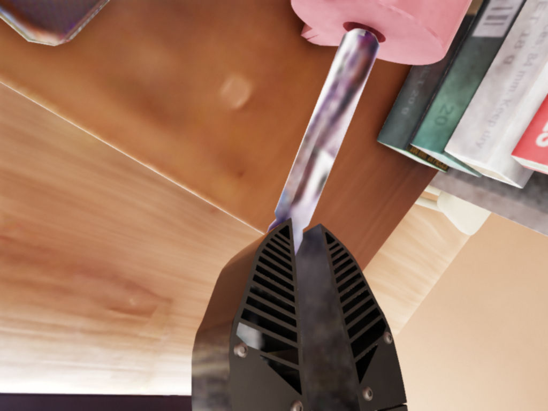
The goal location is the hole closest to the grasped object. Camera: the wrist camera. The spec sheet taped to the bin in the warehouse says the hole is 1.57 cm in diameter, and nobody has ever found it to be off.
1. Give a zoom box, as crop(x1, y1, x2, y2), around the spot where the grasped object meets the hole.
crop(260, 0, 480, 220)
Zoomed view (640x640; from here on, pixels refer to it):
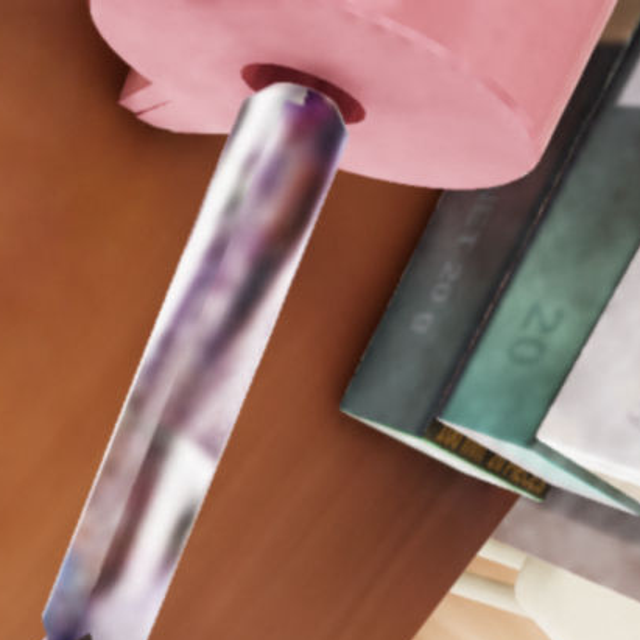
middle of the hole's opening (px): (302, 94)
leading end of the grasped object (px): (304, 98)
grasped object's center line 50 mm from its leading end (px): (142, 506)
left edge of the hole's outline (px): (240, 71)
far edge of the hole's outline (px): (294, 113)
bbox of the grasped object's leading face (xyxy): [259, 76, 350, 119]
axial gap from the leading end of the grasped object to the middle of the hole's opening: 1.8 mm
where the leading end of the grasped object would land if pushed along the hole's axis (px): (310, 82)

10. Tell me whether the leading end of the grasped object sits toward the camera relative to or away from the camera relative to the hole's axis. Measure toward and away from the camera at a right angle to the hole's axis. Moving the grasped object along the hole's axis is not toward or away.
toward

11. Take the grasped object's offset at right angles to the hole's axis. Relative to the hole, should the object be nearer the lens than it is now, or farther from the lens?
Farther

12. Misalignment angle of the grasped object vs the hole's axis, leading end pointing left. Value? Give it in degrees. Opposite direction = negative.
1

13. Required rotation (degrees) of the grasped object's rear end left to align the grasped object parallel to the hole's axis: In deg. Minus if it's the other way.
1

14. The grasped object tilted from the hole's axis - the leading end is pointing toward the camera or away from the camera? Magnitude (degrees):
0°
